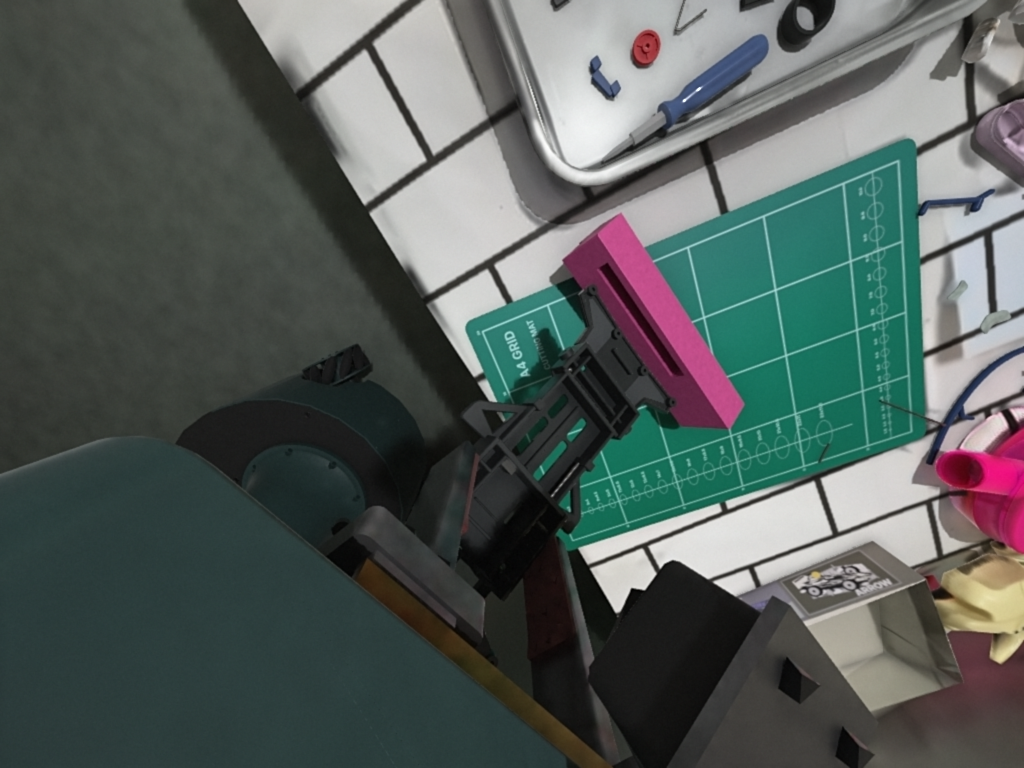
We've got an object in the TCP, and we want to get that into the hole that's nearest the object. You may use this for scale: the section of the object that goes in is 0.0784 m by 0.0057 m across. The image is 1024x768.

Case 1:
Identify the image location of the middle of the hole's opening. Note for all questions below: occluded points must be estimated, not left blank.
[641, 323]
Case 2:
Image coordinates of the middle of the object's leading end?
[634, 346]
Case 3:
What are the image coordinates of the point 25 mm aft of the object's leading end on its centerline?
[606, 378]
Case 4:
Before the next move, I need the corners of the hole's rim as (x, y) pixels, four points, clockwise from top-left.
[596, 269], [607, 262], [684, 375], [671, 377]
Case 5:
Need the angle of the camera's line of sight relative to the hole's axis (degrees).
48
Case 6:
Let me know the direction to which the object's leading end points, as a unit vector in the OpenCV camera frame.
[0.67, -0.66, 0.35]
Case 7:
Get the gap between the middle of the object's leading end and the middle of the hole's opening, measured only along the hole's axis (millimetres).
27.5
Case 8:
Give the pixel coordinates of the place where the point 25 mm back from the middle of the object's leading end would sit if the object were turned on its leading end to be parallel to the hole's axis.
[606, 378]
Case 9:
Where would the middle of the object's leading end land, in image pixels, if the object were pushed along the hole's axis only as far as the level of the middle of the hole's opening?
[660, 314]
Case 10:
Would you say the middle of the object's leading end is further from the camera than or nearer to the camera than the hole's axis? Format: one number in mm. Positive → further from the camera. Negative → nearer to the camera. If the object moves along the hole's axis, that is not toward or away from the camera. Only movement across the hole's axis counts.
-14.1
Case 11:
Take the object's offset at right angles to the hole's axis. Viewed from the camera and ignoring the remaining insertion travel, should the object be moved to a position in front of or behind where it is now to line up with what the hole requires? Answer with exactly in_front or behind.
behind
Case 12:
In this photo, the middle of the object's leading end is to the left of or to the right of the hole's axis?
right
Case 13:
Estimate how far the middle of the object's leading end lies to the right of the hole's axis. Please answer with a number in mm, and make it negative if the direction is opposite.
4.6
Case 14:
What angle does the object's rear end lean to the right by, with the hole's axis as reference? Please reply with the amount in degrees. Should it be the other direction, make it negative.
-1
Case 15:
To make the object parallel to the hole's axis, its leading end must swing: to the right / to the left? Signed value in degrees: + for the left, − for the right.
1
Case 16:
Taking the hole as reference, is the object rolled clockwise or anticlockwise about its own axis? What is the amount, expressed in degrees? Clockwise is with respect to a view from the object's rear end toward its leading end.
1° anticlockwise
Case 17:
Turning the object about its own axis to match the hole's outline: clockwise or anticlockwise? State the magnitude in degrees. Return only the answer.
1° clockwise
